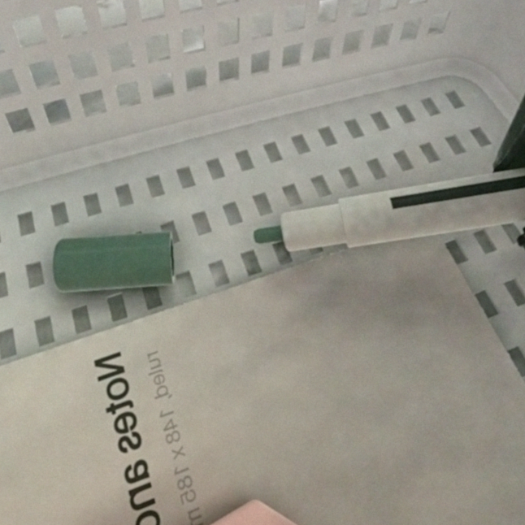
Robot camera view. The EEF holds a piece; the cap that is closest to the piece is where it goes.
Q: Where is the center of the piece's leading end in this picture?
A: (253, 237)

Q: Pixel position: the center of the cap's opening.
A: (172, 257)

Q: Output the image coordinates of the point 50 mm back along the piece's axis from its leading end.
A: (454, 205)

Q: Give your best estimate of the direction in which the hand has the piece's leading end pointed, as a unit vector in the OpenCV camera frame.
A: [-0.96, 0.19, 0.18]

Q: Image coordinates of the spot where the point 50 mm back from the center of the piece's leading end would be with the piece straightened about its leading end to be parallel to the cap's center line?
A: (443, 224)

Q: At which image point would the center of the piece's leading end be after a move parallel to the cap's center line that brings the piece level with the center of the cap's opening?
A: (170, 243)

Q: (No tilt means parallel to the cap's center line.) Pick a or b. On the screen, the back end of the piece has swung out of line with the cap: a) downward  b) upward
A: b

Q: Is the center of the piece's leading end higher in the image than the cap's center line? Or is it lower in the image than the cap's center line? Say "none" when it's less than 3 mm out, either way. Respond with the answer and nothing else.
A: Higher

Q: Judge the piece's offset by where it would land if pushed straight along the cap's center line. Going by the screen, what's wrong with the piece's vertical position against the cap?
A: It's high

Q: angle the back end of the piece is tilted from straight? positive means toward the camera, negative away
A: +14°

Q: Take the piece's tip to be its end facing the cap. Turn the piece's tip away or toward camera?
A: toward

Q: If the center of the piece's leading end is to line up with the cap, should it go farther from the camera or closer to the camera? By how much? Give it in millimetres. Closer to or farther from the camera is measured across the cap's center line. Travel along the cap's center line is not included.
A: Hard to tell from this view: somewhere between 4.0 mm closer and 12.0 mm farther. I'd look again from closer, or from another side.
